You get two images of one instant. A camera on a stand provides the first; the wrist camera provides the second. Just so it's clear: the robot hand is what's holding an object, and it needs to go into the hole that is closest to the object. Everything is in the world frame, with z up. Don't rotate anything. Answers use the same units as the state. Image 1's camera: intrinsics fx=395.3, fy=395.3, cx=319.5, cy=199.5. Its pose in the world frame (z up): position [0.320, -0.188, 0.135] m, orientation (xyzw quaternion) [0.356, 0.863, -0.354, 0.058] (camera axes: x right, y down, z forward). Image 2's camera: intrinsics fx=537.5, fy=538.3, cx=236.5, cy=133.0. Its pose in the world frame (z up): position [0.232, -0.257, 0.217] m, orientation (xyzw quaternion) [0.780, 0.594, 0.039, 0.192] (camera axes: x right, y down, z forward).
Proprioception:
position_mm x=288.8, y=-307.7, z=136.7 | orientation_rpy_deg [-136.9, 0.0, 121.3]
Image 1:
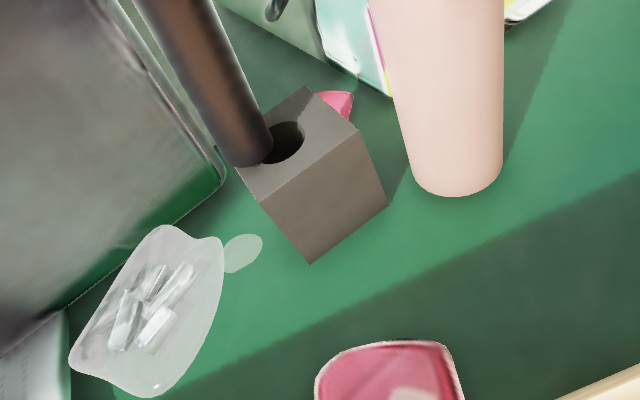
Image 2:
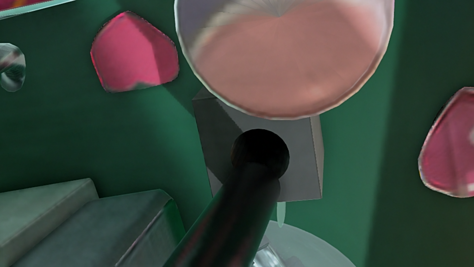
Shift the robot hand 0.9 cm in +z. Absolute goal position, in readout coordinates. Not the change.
x=288.8, y=-307.7, z=145.7
